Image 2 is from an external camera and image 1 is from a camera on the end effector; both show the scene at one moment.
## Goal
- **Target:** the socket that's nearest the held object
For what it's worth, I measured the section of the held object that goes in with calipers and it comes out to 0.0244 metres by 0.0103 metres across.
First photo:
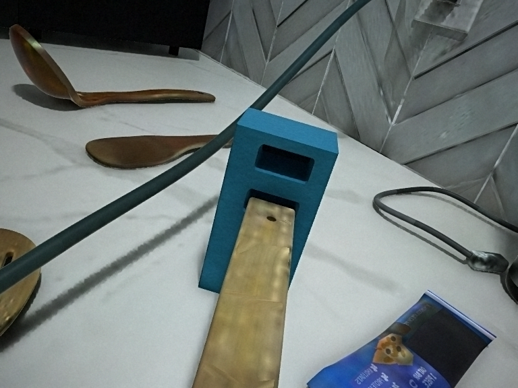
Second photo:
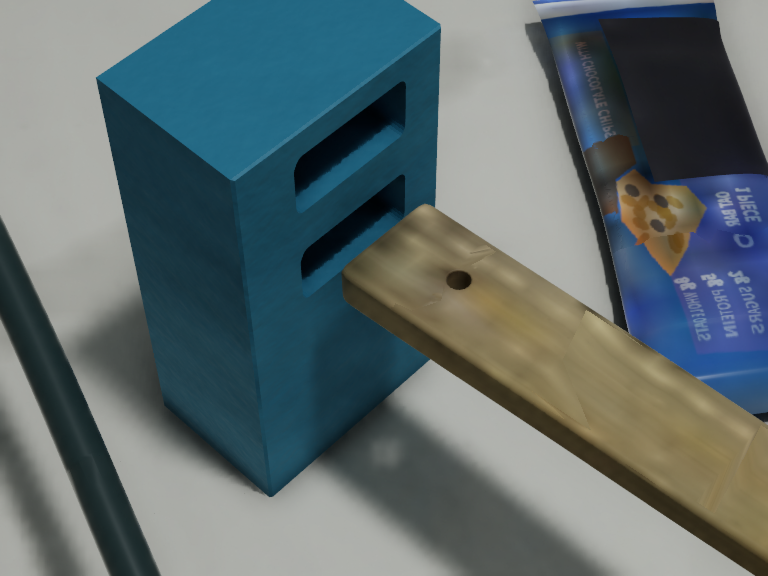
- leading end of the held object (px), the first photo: (270, 210)
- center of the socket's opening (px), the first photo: (270, 207)
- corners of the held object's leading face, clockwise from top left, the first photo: (250, 195), (295, 208), (289, 224), (246, 211)
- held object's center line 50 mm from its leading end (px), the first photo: (258, 263)
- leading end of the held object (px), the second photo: (381, 248)
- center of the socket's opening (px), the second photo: (354, 235)
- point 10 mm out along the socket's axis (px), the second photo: (391, 263)
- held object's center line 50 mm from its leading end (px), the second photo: (584, 390)
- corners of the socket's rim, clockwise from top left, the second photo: (299, 253), (405, 170), (404, 219), (303, 301)
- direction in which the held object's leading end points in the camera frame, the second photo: [-0.73, -0.52, 0.44]
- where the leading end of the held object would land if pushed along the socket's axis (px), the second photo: (354, 228)
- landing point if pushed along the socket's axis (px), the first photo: (272, 203)
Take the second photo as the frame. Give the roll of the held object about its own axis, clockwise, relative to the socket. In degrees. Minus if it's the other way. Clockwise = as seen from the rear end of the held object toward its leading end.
0.4
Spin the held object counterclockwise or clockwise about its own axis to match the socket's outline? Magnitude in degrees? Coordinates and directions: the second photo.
counterclockwise, 0.4 deg
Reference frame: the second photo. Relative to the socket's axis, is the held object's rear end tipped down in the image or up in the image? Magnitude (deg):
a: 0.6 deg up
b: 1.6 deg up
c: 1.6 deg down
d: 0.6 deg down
b
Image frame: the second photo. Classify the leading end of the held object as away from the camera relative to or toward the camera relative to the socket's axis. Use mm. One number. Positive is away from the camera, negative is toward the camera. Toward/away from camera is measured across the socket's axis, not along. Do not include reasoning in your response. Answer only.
-2
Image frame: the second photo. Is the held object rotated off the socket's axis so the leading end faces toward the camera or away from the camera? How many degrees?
away, 1.0 deg
